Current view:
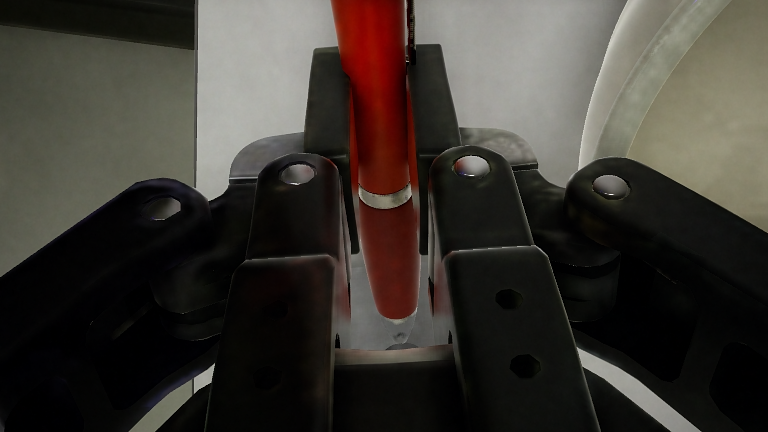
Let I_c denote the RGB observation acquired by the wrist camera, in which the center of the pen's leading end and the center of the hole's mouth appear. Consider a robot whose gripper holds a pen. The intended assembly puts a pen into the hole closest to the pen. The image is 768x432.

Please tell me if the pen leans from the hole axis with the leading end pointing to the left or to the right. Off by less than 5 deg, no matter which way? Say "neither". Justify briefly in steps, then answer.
Leading end at (400, 339)
50 mm back along its center line: (386, 195)
If it were straight, that would be at (380, 184)
The difference has a component of 4.0 px to the right
At about 4.74 px/mm, that's 4.0 / 4.74 = 0.8 mm
Its back end leans asin(0.8 / 50) = 1° that way, so its leading end points to the left
So: neither
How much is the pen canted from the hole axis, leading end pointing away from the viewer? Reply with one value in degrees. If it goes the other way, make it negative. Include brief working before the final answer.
If it were straight, the pen would be seen about 41° from end-on
It's seen about 37° from end-on
Its back end leans 41 - 37 = 4° toward the viewer, so its leading end points away from the viewer
So: 4
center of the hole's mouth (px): (402, 360)
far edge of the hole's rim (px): (400, 342)
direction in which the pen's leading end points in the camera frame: [0.07, 0.72, 0.69]
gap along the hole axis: 7.5 mm
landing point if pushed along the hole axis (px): (402, 359)
